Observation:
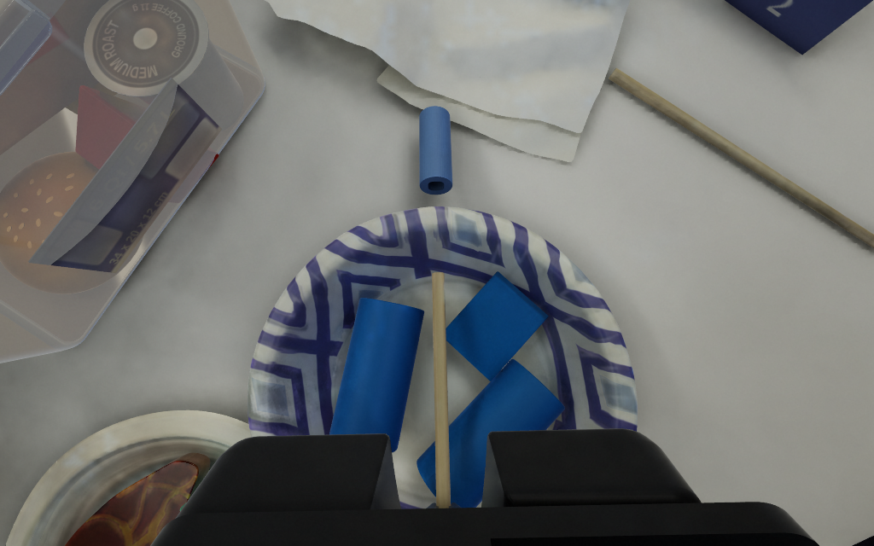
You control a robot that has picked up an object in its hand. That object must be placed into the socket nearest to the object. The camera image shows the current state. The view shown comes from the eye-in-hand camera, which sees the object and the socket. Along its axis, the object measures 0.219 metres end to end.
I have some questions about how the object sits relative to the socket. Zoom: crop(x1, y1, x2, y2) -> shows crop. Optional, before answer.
crop(370, 130, 590, 350)
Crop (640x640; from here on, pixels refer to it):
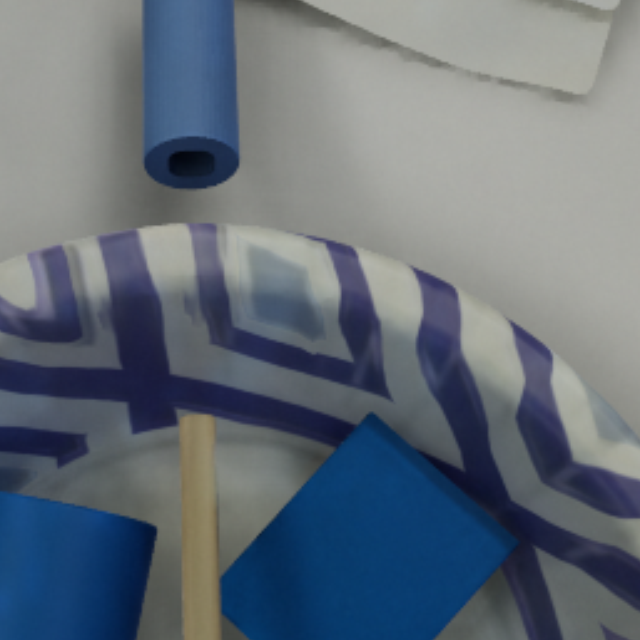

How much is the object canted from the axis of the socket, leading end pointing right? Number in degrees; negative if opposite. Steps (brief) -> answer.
Leading end at (197, 419)
20 mm back along its center line: (200, 555)
If it were straight, that would be at (200, 555)
The difference has a component of 0.2 px right
At about 7.24 px/mm, that's 0.2 / 7.24 = 0.0 mm
Its rear end leans asin(0.0 / 20) = 0° that way
Answer: 0

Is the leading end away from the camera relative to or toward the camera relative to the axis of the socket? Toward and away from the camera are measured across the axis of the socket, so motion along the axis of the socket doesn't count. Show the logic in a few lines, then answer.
Leading end at (197, 419), socket at (191, 164)
Gap along the axis ≈ 40.9 mm
Pushed straight in, it lands at (192, 175)
Its miss has a component of 11.7 px away from the camera
Scale that way ≈ 3.56 px/mm
Offset = 11.7 / 3.56 = 3.3 mm
Answer: away

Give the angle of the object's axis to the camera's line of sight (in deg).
71
